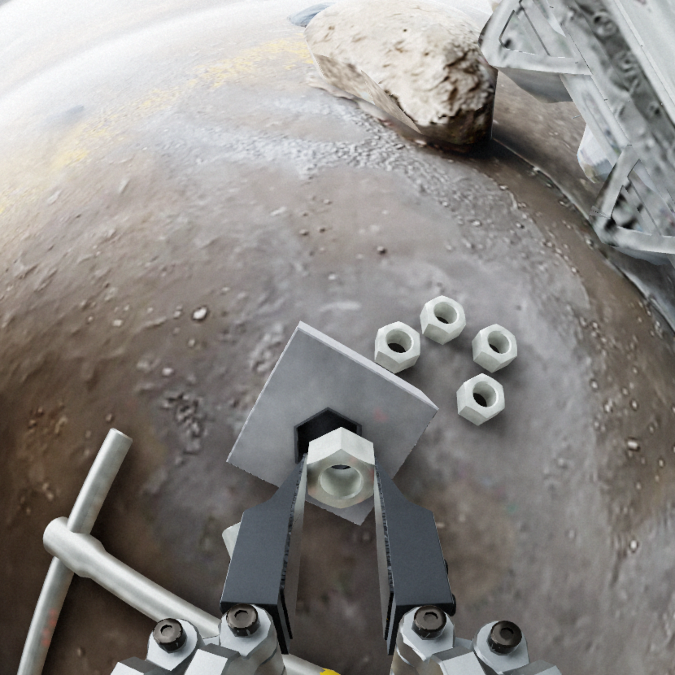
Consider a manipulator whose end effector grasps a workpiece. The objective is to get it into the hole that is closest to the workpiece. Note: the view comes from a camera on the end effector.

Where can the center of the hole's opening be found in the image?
(328, 444)
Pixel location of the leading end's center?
(341, 454)
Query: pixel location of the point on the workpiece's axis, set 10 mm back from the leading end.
(340, 473)
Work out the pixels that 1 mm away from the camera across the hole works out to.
2.9
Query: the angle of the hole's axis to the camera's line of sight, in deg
21.4°
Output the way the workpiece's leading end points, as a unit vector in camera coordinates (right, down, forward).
[-0.03, -0.55, 0.83]
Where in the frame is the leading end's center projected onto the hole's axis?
(328, 449)
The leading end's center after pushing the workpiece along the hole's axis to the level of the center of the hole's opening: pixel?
(340, 449)
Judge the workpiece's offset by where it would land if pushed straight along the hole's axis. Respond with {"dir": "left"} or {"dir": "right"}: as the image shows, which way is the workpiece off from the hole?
{"dir": "right"}
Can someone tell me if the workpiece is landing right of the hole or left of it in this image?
It's landing right of it.
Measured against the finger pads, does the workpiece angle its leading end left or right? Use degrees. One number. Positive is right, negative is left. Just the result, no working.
0.0
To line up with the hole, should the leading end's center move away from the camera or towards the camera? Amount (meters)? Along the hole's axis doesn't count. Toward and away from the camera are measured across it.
Towards, 0.0024 m
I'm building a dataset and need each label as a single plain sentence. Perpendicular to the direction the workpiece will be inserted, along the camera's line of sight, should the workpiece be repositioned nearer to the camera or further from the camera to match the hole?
It should be repositioned nearer to the camera.
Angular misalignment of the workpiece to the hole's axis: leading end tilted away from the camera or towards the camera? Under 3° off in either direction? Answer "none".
Towards
